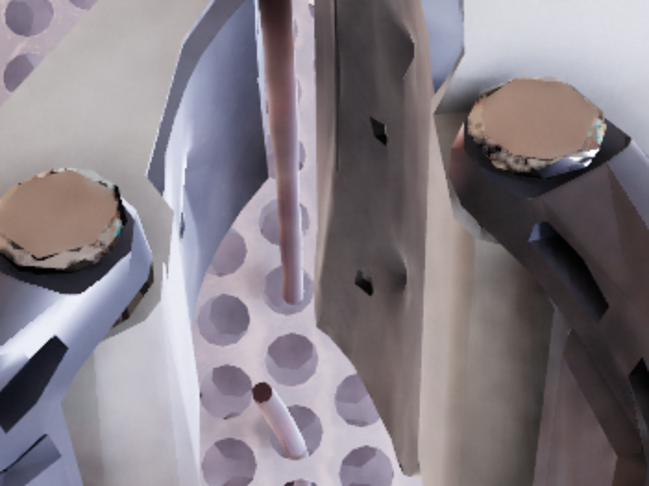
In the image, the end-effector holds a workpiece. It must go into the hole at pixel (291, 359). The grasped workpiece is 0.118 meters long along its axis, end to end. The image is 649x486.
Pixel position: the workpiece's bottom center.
(293, 294)
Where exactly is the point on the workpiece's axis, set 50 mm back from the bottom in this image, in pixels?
(286, 189)
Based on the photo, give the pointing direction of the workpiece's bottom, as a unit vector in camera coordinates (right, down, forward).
[-0.03, 0.40, 0.91]
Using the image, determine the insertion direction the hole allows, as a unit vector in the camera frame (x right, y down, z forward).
[-0.03, 0.40, 0.92]
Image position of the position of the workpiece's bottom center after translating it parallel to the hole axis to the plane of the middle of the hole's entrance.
(293, 300)
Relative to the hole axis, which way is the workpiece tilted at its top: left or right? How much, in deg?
0 degrees
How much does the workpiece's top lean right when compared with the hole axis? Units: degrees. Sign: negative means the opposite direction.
0
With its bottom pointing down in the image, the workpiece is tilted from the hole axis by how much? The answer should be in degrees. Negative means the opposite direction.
0
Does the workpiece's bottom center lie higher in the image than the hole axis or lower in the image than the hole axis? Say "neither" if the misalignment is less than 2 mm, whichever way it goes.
higher
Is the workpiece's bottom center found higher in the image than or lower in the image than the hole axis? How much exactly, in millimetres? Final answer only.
higher, 9.0 mm
